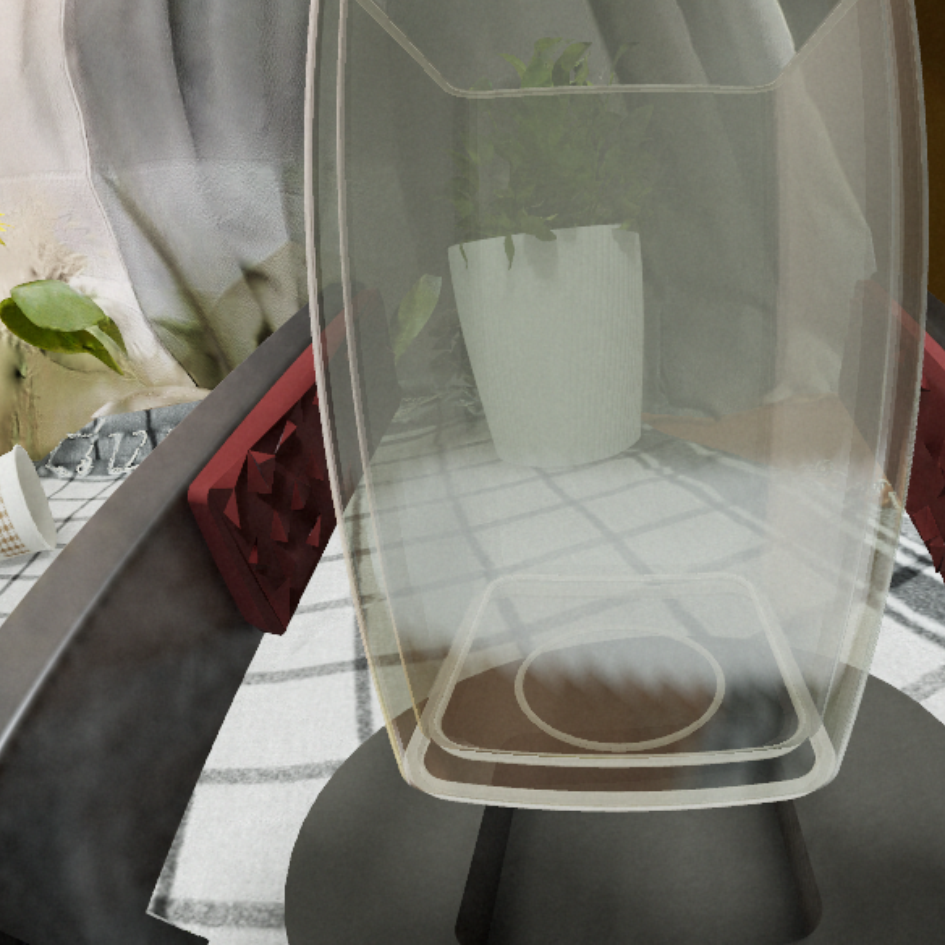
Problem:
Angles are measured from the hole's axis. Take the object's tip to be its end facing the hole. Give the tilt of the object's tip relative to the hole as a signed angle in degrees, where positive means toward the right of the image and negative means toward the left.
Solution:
-6°
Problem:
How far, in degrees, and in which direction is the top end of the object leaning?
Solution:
6° to the right
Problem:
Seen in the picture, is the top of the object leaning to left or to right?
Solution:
right
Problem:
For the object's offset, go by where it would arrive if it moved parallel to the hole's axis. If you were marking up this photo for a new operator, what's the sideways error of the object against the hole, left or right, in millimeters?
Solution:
Right, 0.7 mm
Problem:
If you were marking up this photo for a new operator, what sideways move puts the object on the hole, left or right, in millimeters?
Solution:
Left, 0.7 mm
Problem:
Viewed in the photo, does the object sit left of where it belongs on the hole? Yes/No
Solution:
No
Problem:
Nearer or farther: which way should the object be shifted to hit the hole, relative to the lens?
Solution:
Nearer
